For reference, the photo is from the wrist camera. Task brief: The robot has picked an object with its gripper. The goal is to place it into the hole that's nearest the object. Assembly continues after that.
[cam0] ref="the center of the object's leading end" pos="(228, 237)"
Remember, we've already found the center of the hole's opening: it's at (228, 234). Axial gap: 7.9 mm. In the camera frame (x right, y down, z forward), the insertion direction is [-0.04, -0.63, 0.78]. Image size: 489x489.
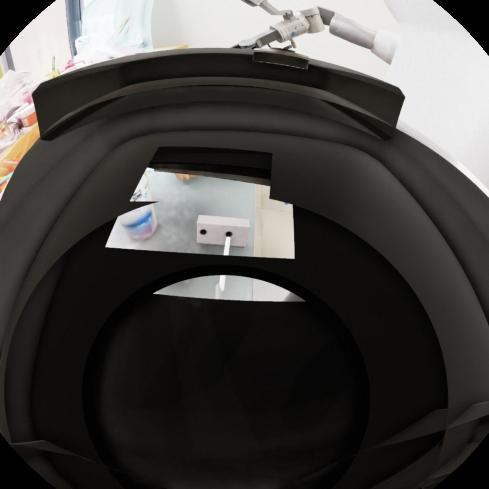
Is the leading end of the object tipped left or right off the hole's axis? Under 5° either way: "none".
none
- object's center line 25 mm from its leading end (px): (227, 249)
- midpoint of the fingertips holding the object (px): (220, 408)
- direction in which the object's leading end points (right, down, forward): [-0.03, -0.64, 0.77]
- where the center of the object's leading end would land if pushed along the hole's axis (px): (228, 234)
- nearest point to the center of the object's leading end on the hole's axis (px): (228, 237)
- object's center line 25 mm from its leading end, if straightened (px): (227, 249)
